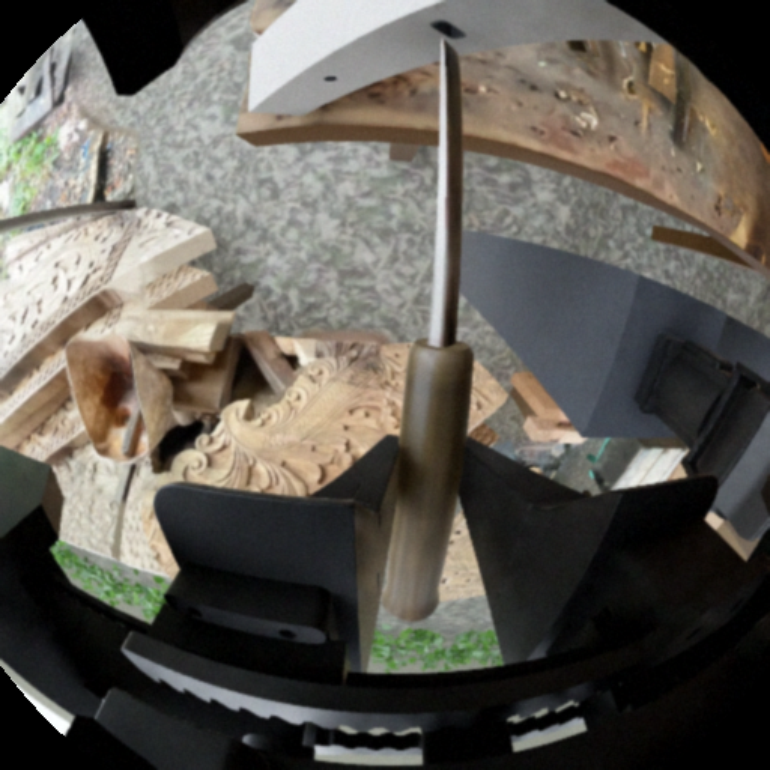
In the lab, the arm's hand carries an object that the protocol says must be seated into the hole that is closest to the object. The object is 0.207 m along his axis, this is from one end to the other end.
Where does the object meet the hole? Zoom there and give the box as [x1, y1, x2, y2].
[340, 0, 520, 180]
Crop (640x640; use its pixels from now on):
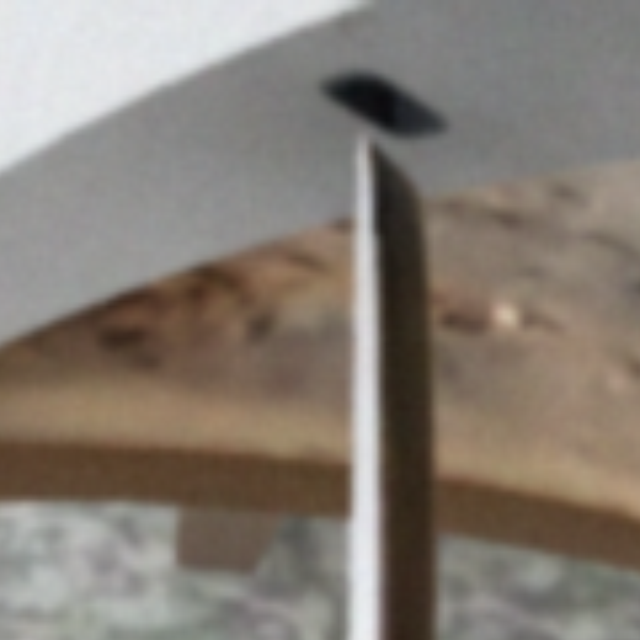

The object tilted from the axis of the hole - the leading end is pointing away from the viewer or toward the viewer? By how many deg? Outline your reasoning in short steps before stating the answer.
If it were straight, the object would be seen about 59° from end-on
It's seen about 51° from end-on
Its tail end leans 59 - 51 = 8° toward the viewer, so its leading end points away from the viewer
So: Away, 8 deg

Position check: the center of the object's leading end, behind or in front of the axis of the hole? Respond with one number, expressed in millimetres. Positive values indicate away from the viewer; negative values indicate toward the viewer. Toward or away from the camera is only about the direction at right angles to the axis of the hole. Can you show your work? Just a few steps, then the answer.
Leading end at [391, 163], hole at [385, 106]
Gap along the axis ≈ 7.5 mm
Pushed straight in, it lands at [388, 98]
Its miss has a component of 8.5 px toward the viewer
Scale that way ≈ 5.57 px/mm
Offset = 8.5 / 5.57 = 1.5 mm
So: -1.5

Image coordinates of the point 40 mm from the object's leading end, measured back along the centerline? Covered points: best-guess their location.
[394, 565]

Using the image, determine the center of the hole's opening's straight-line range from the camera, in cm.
11.7 cm

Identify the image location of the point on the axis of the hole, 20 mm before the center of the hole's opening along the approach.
[391, 289]

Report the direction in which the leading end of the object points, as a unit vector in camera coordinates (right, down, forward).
[0.03, -0.94, -0.35]

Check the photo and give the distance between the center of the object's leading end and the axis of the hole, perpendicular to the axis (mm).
1.6 mm
